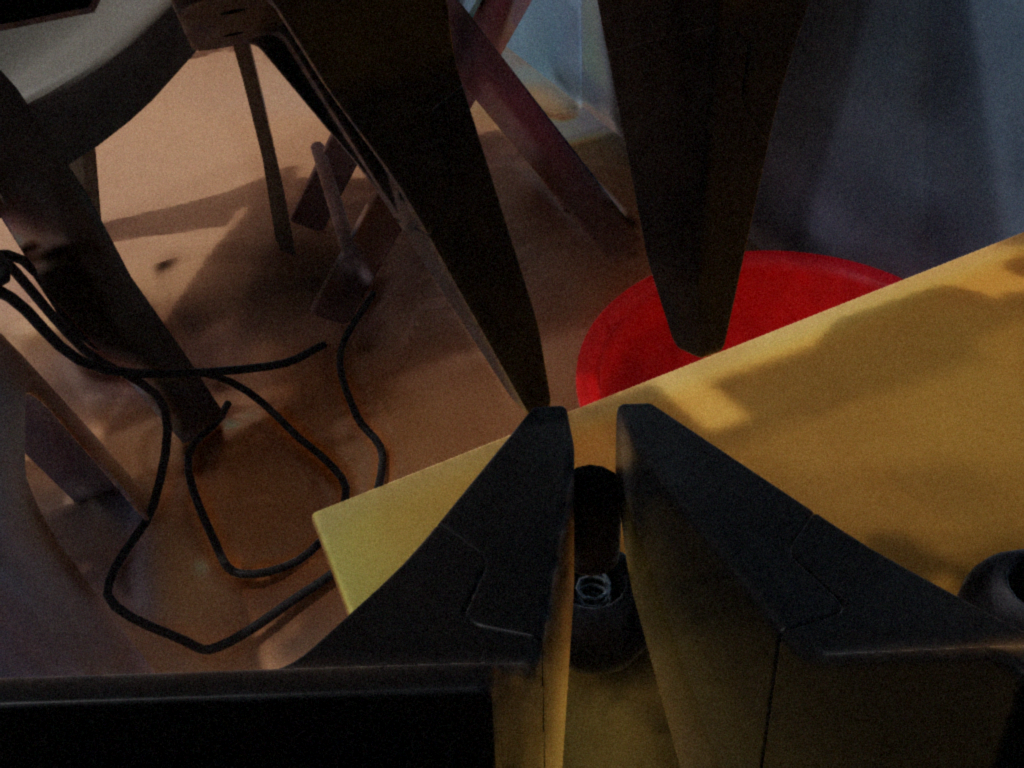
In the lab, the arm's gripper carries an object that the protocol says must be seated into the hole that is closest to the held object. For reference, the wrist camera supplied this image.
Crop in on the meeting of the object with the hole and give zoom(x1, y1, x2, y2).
zoom(450, 440, 700, 690)
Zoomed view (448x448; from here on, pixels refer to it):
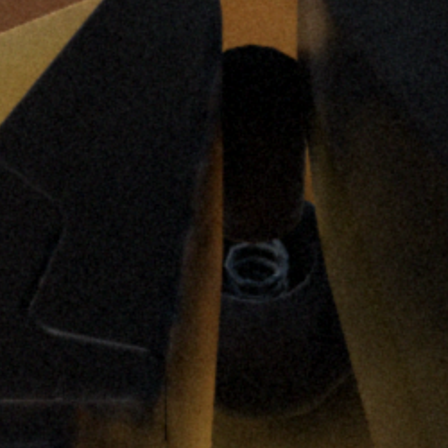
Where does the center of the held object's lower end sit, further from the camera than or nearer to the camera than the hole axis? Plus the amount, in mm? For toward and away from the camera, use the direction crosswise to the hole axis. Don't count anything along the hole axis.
0 mm
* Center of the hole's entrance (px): x=256, y=247
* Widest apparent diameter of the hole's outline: 119 px
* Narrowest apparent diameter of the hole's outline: 99 px
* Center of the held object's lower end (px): x=251, y=210
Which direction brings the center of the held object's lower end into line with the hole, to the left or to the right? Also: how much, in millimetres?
0 mm
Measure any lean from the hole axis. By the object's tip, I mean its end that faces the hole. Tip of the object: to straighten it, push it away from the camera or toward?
Away
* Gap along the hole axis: 5 mm
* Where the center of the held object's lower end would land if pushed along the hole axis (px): x=254, y=251
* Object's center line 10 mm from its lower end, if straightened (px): x=245, y=122
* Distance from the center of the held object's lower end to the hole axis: 0 mm
